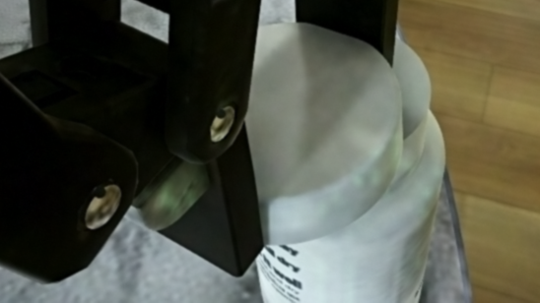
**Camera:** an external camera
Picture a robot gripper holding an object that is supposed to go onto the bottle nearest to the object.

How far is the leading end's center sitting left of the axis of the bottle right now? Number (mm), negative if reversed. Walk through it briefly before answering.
Leading end at (287, 142), bottle at (341, 83)
Gap along the axis ≈ 2.6 mm
Pushed straight on, it lands at (288, 149)
Its miss has a component of 55.8 px left
Scale that way ≈ 4.62 px/mm
Offset = 55.8 / 4.62 = 12.1 mm
=> +12.1

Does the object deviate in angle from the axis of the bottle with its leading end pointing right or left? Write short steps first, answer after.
Leading end at (287, 142)
10 mm back along its center line: (281, 109)
If it were straight, that would be at (284, 110)
The difference has a component of 3.5 px left
At about 5.19 px/mm, that's 3.5 / 5.19 = 0.7 mm
Its top leans asin(0.7 / 10) = 4° that way, so its leading end points right
=> right

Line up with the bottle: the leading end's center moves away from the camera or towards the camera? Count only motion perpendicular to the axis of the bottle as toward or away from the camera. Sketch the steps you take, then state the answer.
Leading end at (287, 142), bottle at (341, 83)
Gap along the axis ≈ 2.6 mm
Pushed straight on, it lands at (288, 149)
Its miss has a component of 63.5 px towards the camera
Scale that way ≈ 3.62 px/mm
Offset = 63.5 / 3.62 = 17.5 mm
=> away

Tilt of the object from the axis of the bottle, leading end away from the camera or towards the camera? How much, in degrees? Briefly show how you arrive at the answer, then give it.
If it were straight, the object would be seen about 37° from end-on
It's seen about 40° from end-on
Its top leans 40 - 37 = 3° away from the camera, so its leading end points towards the camera
=> towards, 3°
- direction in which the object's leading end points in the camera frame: [0.06, 0.76, 0.64]
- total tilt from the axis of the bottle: 5°
